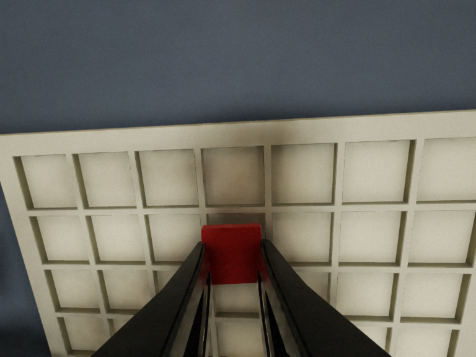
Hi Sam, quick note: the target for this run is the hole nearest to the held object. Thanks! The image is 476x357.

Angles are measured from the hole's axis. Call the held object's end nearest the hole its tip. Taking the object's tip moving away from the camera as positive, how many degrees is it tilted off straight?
7°
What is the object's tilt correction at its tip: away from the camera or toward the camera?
The tip needs 7° toward the camera.
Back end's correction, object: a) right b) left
b
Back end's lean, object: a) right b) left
a
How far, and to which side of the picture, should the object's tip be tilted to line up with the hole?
6° to the right
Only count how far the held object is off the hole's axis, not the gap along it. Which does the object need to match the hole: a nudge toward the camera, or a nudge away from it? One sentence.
It needs a nudge toward the camera.
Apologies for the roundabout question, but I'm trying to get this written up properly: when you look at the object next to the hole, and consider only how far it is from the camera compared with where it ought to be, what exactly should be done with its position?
Move it closer to the camera
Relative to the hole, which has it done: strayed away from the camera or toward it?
away
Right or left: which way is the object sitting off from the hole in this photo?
left
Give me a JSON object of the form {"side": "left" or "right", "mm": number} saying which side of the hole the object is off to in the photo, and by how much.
{"side": "left", "mm": 1.1}
